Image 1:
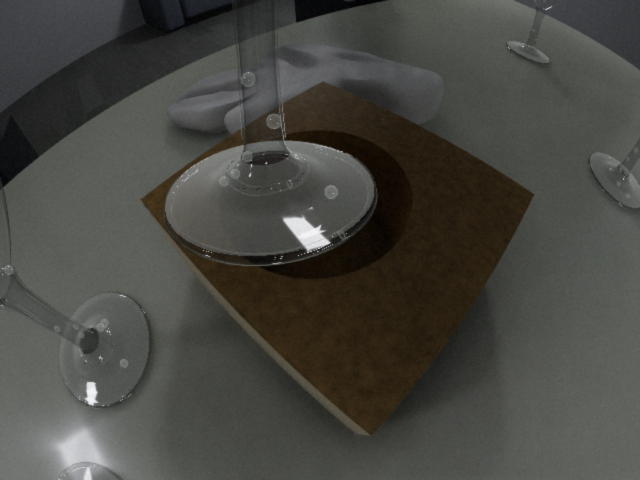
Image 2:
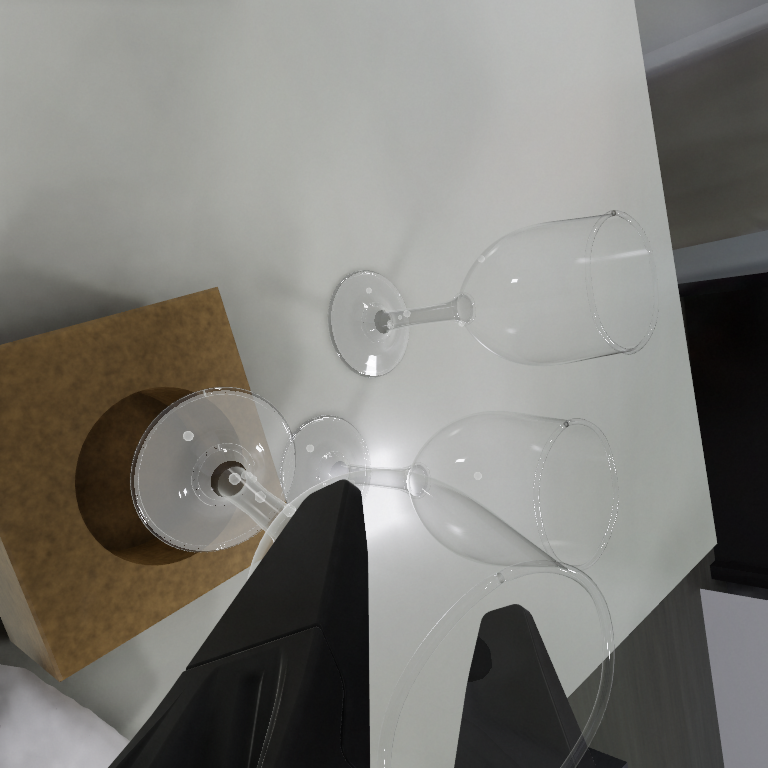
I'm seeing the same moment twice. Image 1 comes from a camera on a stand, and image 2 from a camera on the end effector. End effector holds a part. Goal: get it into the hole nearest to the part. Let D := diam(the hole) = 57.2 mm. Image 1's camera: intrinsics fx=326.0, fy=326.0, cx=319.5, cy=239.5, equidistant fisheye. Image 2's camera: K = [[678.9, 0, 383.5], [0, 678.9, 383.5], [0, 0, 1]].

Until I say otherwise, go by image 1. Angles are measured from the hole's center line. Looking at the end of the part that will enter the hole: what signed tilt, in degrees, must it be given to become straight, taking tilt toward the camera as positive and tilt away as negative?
-15.4°

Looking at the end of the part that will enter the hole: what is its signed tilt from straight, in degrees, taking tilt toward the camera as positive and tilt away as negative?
15.4°

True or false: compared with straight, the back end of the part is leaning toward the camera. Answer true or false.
false

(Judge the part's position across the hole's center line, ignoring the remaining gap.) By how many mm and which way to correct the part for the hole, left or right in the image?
12.6 mm right

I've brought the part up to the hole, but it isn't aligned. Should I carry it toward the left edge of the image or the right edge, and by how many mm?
The right edge, 12.6 mm

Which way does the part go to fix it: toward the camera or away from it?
Away from the camera, 5.4 mm.

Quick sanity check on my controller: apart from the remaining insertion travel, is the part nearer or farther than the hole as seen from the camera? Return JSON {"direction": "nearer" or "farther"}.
{"direction": "nearer"}

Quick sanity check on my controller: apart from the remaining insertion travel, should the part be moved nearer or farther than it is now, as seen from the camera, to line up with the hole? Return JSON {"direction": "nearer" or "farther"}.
{"direction": "farther"}

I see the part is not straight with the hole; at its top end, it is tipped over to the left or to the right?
It is tipped to the right.

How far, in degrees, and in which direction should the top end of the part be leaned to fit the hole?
4.9° to the left

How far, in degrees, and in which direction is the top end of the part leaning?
4.9° to the right
